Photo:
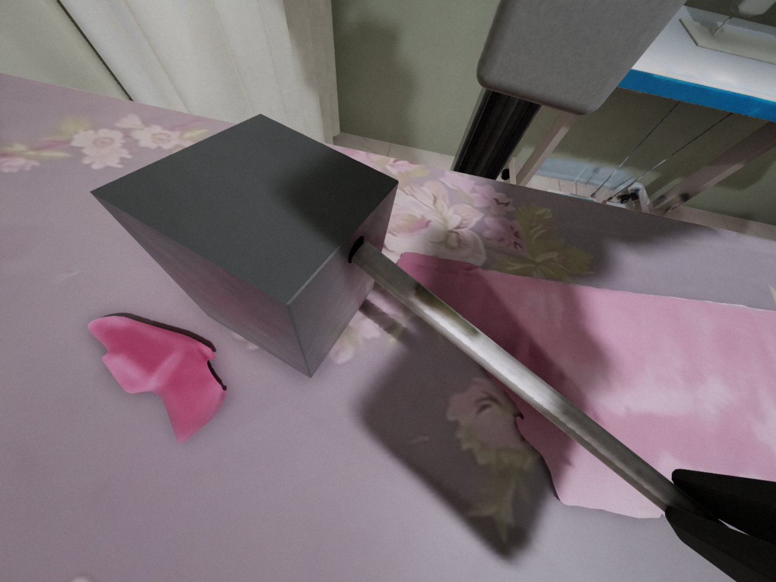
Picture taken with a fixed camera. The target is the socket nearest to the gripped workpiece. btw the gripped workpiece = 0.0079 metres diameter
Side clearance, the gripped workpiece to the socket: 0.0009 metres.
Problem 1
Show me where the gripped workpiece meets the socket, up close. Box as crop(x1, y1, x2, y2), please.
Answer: crop(310, 210, 420, 320)
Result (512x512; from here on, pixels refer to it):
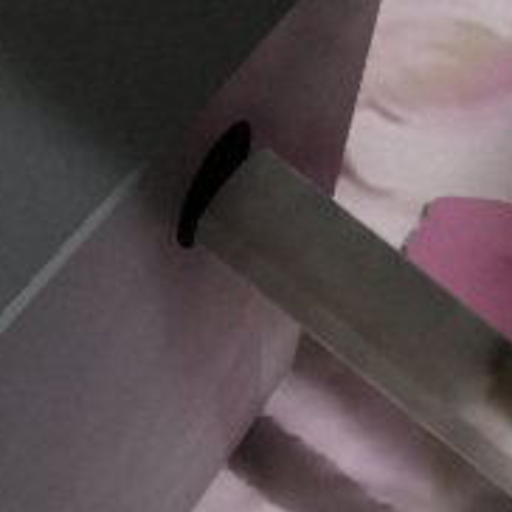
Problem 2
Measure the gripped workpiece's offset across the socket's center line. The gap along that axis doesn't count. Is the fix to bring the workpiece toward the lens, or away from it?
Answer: Away from the lens, 2.0 mm.
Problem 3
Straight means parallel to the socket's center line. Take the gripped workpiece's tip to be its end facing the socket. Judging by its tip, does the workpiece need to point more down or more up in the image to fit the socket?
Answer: down
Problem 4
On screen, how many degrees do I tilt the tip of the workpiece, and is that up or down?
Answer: 10°, down
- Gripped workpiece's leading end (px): (231, 195)
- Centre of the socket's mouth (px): (215, 185)
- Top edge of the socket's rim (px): (248, 121)
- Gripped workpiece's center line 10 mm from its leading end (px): (349, 289)
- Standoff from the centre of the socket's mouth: 1.9 mm
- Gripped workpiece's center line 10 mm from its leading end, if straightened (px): (363, 265)
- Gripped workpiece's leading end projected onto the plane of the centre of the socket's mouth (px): (207, 182)
